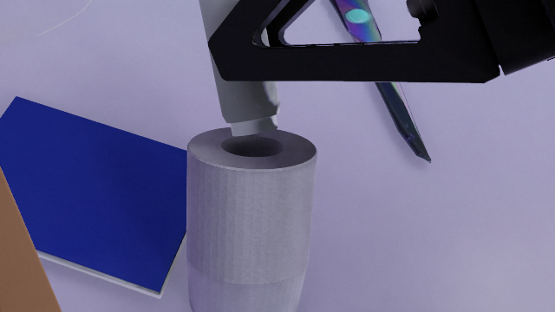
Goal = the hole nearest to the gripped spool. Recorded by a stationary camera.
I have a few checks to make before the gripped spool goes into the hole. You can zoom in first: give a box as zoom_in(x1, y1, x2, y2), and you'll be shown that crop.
zoom_in(80, 0, 360, 280)
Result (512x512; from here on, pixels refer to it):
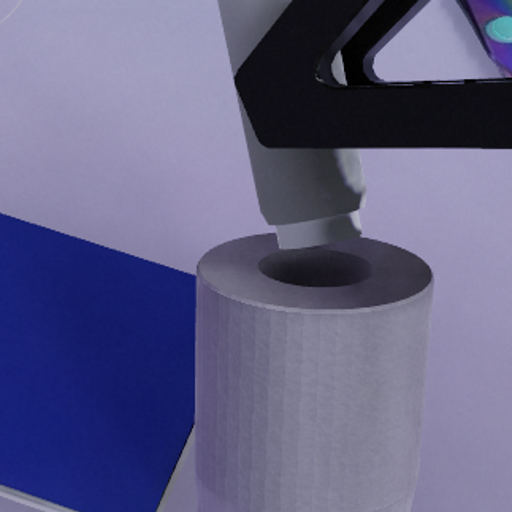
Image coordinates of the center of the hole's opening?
(316, 267)
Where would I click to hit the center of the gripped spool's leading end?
(321, 241)
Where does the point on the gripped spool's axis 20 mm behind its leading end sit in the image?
(298, 126)
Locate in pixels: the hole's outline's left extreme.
(257, 264)
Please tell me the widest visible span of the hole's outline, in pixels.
116
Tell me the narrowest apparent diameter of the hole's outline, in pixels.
38
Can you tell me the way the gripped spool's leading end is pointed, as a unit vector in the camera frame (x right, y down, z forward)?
[0.19, 0.97, 0.14]
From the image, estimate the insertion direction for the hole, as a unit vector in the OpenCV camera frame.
[-0.06, 0.94, 0.34]
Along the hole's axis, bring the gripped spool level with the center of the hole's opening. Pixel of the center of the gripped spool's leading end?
(319, 268)
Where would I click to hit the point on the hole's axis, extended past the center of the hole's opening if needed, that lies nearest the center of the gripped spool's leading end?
(317, 240)
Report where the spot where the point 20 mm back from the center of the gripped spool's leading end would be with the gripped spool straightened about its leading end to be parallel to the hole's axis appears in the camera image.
(326, 127)
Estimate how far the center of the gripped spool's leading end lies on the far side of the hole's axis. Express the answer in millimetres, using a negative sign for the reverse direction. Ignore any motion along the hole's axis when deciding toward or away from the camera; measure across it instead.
-0.4
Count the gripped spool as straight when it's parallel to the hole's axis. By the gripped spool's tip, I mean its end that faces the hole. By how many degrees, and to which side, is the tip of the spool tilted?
14° to the right
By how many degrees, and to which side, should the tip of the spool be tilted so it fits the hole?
14° to the left
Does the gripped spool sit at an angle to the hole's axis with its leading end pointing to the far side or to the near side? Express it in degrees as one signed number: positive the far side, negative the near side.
-12
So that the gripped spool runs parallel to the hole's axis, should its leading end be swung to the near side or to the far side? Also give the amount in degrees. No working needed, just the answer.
12 degrees to the far side
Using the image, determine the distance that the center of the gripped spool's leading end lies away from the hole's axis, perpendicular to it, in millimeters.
0.8
